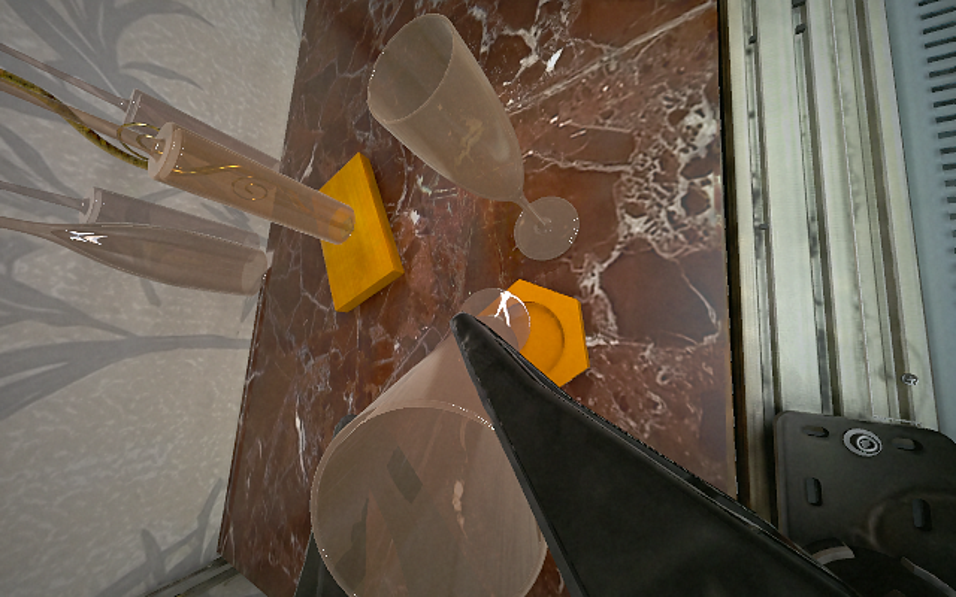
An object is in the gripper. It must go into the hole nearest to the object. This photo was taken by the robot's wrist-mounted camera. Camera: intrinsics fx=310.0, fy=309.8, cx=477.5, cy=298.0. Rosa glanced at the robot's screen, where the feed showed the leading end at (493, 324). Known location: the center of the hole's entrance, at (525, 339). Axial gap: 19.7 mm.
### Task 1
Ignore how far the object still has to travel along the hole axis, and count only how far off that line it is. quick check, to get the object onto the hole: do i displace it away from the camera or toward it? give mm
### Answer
toward the camera, 26.8 mm

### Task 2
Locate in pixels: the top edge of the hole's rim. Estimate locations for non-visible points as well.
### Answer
(530, 301)

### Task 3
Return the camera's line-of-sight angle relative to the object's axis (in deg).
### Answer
9°

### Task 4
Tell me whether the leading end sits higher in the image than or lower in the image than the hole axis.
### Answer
Higher

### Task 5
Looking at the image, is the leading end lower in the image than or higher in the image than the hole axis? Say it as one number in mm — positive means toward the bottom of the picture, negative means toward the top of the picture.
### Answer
-9.7

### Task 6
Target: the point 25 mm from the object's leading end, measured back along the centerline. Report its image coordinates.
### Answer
(492, 328)

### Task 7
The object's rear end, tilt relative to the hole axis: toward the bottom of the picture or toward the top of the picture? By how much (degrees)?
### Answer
Down, 9°

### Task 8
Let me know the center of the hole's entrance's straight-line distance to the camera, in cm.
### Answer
30.7 cm

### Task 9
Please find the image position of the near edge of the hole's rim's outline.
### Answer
(564, 345)

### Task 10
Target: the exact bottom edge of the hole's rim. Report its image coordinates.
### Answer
(520, 378)

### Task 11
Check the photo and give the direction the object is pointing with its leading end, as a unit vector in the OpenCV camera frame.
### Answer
[0.10, -0.06, 0.99]

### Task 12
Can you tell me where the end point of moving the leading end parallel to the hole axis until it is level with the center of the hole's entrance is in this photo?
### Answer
(502, 326)

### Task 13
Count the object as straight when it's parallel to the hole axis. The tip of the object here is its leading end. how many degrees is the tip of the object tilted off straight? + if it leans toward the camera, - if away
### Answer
-25°
